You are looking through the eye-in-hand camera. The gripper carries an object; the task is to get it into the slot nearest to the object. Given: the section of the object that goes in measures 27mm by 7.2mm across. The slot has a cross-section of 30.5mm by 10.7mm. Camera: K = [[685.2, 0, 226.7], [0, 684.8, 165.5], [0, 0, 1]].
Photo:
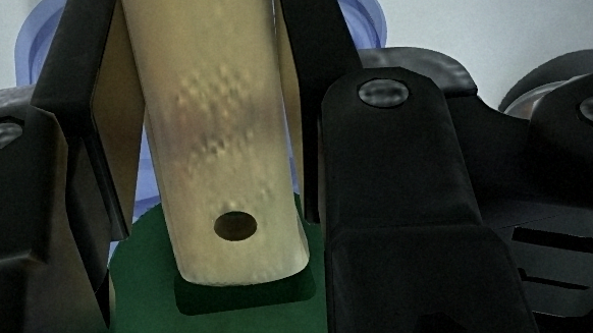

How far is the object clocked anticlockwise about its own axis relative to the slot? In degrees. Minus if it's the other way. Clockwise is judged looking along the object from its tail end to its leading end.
-8
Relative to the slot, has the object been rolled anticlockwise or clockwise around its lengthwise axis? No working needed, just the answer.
clockwise
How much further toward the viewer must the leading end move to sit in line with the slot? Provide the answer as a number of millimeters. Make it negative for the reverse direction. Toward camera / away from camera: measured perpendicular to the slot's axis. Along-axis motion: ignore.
1
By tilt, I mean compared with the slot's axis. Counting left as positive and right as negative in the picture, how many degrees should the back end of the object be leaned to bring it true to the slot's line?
-12°
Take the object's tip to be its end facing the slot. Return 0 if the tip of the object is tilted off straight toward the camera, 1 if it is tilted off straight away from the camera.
0
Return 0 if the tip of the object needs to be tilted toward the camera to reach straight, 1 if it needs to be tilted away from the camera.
1
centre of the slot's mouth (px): (245, 286)
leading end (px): (247, 275)
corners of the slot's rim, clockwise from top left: (171, 274), (307, 257), (320, 298), (178, 317)
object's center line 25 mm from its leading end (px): (232, 191)
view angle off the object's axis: 40°
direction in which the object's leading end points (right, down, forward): [0.13, 0.74, 0.66]
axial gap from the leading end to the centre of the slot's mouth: 3 mm
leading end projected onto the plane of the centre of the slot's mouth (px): (245, 284)
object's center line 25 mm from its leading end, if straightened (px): (258, 201)
